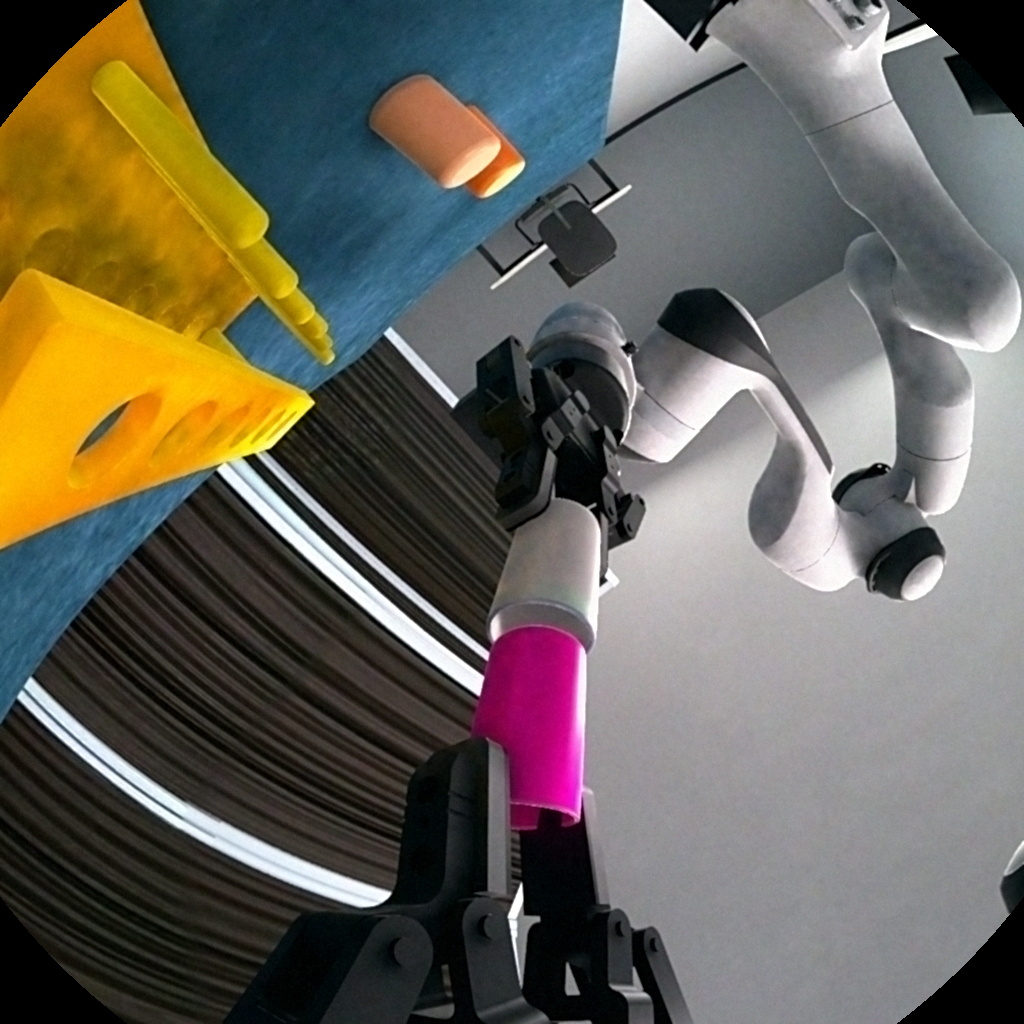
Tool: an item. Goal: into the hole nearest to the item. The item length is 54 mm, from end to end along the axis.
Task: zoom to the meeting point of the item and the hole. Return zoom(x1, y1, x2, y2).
zoom(390, 530, 770, 910)
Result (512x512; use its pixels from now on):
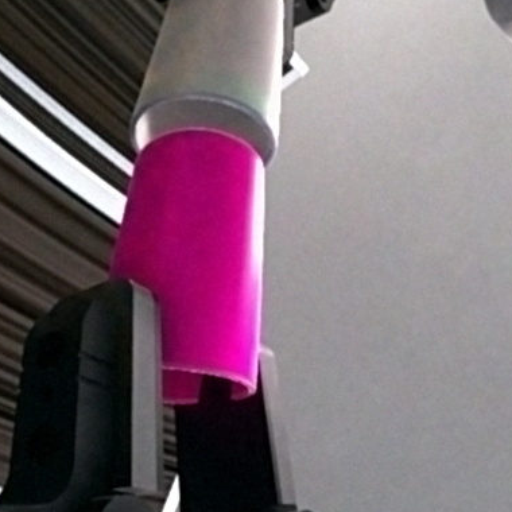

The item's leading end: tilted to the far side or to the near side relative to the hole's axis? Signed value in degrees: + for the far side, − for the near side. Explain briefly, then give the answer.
Leading end at (200, 159)
50 mm back along its center line: (180, 367)
If it were straight, that would be at (162, 364)
The difference has a component of 0.3 px to the far side
At about 1.33 px/mm, that's 0.3 / 1.33 = 0.2 mm
Its rear end leans asin(0.2 / 50) = 0° that way
=> 0

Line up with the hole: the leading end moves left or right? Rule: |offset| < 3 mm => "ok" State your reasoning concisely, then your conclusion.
Leading end at (200, 159), hole at (202, 144)
Gap along the axis ≈ 5.6 mm
Pushed straight in, it lands at (203, 140)
Its miss has a component of 0.8 px right
Scale that way ≈ 4.17 px/mm
Offset = 0.8 / 4.17 = 0.2 mm
=> ok

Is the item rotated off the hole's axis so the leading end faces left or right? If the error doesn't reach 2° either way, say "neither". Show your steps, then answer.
Leading end at (200, 159)
50 mm back along its center line: (180, 367)
If it were straight, that would be at (162, 364)
The difference has a component of 18.0 px right
At about 5.37 px/mm, that's 18.0 / 5.37 = 3.4 mm
Its rear end leans asin(3.4 / 50) = 4° that way, so its leading end points left
=> left

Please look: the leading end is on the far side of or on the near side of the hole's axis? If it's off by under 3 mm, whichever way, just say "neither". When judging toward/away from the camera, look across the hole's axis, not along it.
neither
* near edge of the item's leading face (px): (206, 123)
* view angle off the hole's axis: 53°
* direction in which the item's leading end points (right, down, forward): [0.11, -0.60, 0.79]
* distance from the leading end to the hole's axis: 1.6 mm
